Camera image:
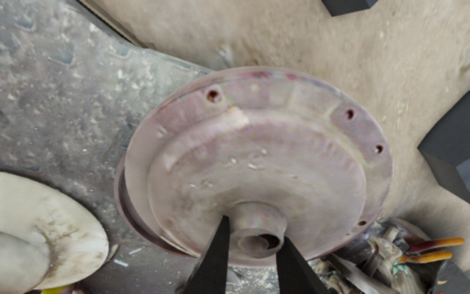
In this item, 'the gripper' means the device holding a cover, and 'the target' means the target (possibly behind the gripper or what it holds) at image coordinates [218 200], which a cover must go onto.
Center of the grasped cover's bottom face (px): [251, 189]
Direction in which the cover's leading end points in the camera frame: [0.05, -0.54, 0.84]
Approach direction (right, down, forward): [-0.12, -0.47, 0.87]
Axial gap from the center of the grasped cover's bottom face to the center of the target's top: 25.0 mm
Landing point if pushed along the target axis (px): [246, 172]

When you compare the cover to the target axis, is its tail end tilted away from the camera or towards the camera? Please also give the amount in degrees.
Away, 3°

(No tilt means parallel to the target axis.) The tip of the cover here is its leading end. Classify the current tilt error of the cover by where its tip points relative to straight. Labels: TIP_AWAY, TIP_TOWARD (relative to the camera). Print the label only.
TIP_TOWARD

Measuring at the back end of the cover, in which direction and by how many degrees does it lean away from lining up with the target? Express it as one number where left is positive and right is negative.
+10°

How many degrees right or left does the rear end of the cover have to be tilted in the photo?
10° right.

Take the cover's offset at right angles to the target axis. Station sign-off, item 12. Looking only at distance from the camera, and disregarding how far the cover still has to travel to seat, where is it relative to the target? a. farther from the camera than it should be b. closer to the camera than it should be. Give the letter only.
b

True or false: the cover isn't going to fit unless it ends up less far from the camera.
False
